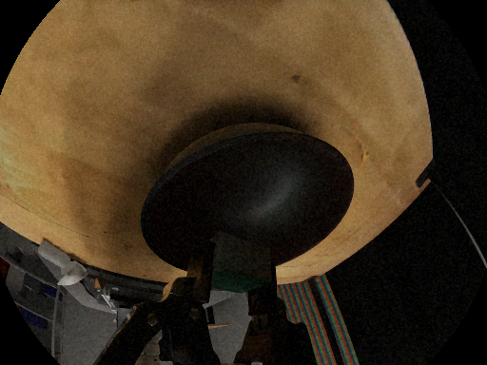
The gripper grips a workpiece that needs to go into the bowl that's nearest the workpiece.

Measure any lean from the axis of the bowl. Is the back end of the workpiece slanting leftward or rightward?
It slants leftward.
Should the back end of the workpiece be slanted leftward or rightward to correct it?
It should be slanted rightward.
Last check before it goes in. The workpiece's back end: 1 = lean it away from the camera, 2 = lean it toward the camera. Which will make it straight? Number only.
1
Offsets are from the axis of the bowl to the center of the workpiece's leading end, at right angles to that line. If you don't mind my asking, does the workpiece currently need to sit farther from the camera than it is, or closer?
farther
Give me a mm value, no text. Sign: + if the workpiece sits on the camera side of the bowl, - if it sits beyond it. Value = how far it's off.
5.5
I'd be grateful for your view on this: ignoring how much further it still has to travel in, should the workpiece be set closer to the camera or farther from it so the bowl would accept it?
farther
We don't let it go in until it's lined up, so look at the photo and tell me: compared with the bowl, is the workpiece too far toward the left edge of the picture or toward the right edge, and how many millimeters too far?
Toward the left edge, 19.9 mm
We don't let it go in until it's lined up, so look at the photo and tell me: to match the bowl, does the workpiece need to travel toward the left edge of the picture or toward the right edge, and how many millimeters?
Toward the right edge, 19.9 mm
